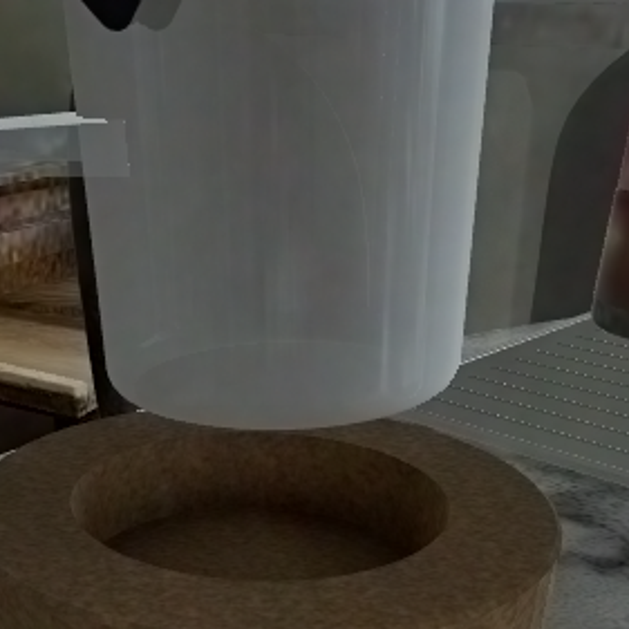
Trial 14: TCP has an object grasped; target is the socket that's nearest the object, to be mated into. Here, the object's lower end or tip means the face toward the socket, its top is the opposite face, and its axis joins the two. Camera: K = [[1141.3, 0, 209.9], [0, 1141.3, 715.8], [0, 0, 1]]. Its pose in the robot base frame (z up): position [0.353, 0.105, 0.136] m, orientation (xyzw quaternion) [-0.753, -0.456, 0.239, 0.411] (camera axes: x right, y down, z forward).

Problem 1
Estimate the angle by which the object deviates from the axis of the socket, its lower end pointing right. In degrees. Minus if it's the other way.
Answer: 3

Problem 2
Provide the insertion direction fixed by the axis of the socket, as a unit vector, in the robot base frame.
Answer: [0.00, 0.00, -1.00]

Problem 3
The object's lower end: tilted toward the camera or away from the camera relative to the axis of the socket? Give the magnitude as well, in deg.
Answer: Toward, 1 degree

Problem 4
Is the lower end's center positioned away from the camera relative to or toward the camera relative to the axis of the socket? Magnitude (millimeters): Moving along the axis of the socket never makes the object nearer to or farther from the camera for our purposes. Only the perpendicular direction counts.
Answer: Away, 3 mm

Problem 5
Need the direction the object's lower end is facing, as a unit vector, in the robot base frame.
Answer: [0.04, 0.04, -1.00]

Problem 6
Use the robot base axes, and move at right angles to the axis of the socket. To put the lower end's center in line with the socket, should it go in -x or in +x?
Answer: +x

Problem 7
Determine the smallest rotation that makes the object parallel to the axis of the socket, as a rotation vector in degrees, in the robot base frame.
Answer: [-2, 2, 0]

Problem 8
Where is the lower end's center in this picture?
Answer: (282, 381)

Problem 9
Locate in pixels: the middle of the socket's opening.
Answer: (260, 496)

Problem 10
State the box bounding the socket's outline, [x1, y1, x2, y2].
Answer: [71, 432, 449, 581]

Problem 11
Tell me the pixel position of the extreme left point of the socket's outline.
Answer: (72, 489)

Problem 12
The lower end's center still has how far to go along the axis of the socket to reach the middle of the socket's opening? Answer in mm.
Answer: 15 mm

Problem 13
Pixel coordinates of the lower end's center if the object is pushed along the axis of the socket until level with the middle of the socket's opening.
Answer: (276, 489)
